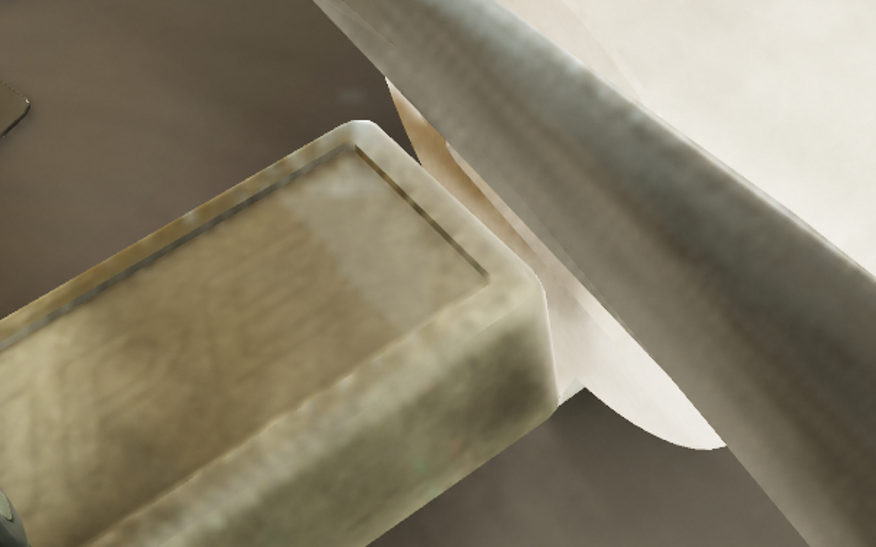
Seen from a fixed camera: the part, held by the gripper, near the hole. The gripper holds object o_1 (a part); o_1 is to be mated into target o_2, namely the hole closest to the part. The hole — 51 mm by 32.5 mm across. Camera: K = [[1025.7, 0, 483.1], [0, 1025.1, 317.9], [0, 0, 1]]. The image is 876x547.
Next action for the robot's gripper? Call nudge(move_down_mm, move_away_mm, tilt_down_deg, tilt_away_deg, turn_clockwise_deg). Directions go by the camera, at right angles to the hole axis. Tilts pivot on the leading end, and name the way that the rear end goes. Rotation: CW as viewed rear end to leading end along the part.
nudge(-1.0, -1.9, 1, 2, 16)
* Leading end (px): (467, 253)
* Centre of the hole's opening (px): (535, 201)
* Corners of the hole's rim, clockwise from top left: (440, 34), (653, 267), (624, 356), (446, 151)
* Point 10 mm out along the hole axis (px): (486, 233)
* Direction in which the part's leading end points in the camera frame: [0.80, -0.53, 0.28]
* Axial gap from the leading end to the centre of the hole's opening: 14 mm
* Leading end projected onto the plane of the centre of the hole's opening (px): (535, 208)
